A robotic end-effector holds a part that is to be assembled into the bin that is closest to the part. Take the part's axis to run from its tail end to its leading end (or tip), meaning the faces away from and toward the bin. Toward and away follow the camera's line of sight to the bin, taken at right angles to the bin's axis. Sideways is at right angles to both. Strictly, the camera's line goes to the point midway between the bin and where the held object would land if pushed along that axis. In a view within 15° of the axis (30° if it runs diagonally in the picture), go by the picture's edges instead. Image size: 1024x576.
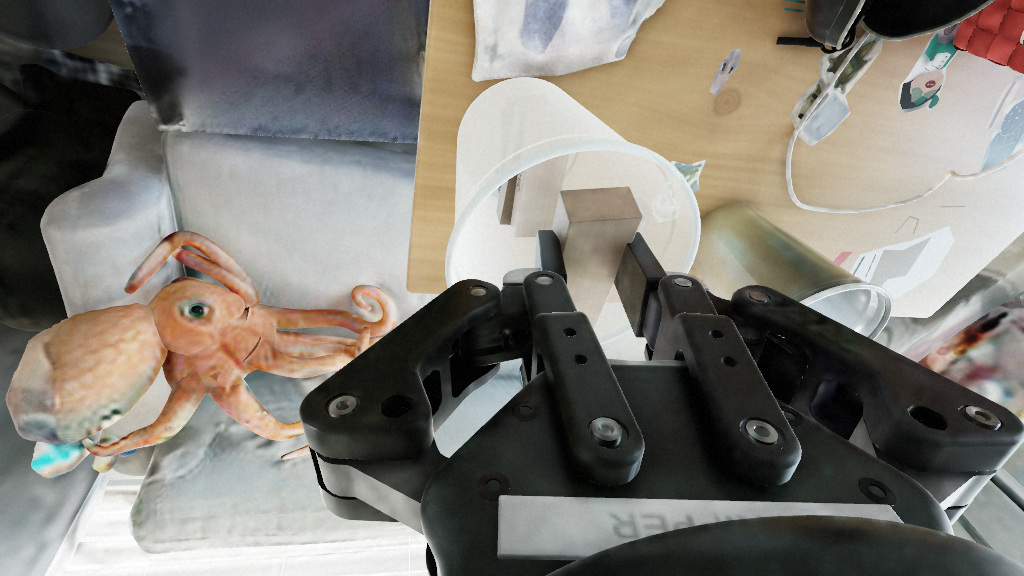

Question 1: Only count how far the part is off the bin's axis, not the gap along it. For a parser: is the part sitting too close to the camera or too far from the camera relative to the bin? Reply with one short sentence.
It is too close to the camera.
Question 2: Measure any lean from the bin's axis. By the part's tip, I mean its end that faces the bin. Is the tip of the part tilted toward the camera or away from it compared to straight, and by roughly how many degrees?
Toward the camera, 13°
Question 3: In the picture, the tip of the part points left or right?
right
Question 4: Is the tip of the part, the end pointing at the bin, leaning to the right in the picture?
Yes
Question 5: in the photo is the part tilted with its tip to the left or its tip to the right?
right
